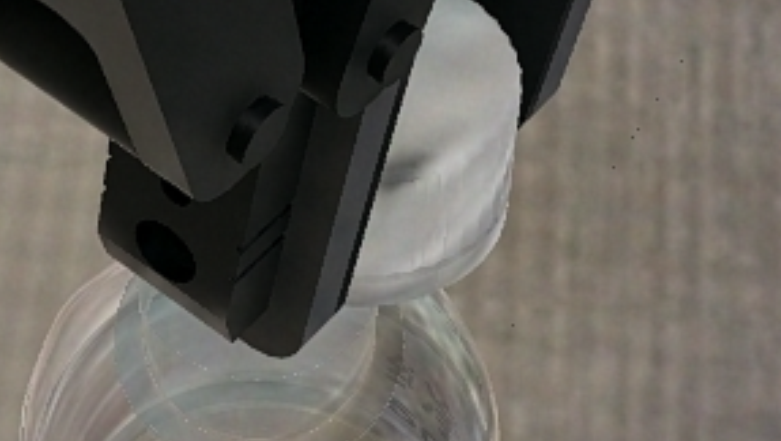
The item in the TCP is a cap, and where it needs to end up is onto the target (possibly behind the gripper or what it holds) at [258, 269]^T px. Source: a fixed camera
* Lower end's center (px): [347, 187]
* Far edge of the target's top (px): [264, 161]
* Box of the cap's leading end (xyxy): [187, 77, 507, 307]
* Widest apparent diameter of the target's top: 246 px
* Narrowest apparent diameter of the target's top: 218 px
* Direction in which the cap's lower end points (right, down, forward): [-0.05, 0.69, 0.72]
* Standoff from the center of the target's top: 17 mm
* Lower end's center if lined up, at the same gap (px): [258, 187]
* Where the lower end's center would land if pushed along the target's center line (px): [341, 268]
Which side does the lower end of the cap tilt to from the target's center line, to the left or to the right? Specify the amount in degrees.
Left, 1°
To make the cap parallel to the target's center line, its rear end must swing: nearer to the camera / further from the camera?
Nearer
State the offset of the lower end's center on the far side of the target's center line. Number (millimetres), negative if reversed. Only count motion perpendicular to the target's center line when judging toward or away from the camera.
0
